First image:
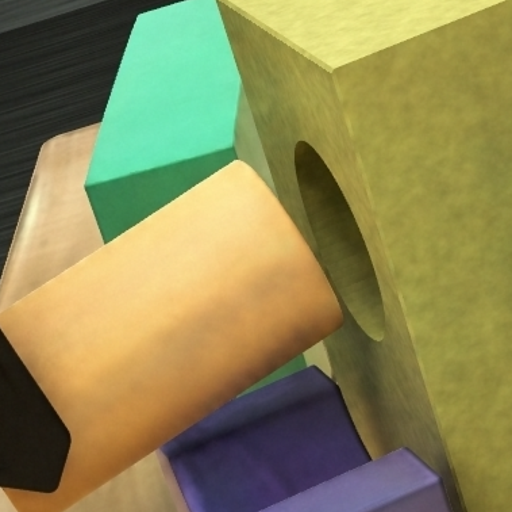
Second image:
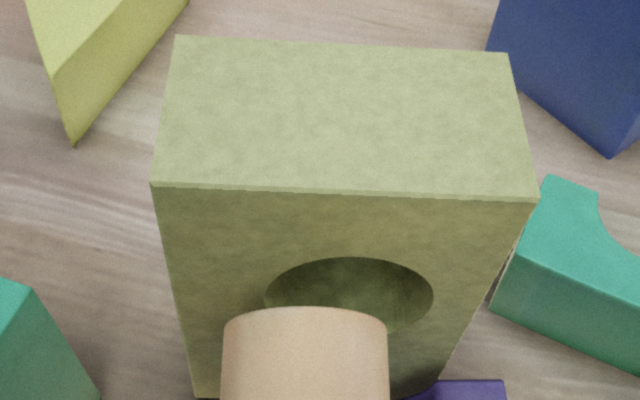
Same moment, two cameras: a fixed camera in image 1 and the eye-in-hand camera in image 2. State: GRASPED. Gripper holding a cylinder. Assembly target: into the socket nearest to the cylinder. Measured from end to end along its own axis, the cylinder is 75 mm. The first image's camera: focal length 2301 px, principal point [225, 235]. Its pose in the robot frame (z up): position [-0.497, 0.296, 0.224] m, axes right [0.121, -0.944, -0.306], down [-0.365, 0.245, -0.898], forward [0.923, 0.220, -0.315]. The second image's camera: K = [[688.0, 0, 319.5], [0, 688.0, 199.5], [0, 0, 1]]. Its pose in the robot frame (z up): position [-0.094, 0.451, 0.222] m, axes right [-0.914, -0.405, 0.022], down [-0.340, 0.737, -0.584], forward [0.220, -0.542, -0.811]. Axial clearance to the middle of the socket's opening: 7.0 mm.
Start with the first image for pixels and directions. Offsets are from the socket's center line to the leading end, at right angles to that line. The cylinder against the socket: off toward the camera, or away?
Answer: away

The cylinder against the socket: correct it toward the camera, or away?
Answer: toward the camera

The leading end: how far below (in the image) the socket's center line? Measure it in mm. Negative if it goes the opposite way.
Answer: -3.5

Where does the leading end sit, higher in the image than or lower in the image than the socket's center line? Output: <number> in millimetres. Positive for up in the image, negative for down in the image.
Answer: 3.5

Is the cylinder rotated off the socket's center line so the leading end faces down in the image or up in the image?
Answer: up

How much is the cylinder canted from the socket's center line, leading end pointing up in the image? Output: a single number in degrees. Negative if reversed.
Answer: 10

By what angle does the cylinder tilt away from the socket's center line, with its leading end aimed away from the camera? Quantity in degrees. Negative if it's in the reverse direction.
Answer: -4

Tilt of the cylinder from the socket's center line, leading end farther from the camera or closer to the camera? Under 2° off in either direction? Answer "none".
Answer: closer
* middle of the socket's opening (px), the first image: [338, 241]
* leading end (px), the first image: [291, 241]
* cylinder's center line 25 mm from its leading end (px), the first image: [187, 307]
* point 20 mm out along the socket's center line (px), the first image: [247, 278]
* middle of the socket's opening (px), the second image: [347, 302]
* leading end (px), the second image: [304, 328]
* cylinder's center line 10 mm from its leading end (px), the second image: [304, 370]
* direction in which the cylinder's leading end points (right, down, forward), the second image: [0.01, -0.91, 0.42]
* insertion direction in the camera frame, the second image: [0.00, -0.81, 0.58]
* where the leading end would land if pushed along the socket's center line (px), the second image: [305, 302]
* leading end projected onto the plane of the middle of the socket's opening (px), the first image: [322, 229]

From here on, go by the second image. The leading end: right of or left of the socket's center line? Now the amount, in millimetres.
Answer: 10.3 mm left
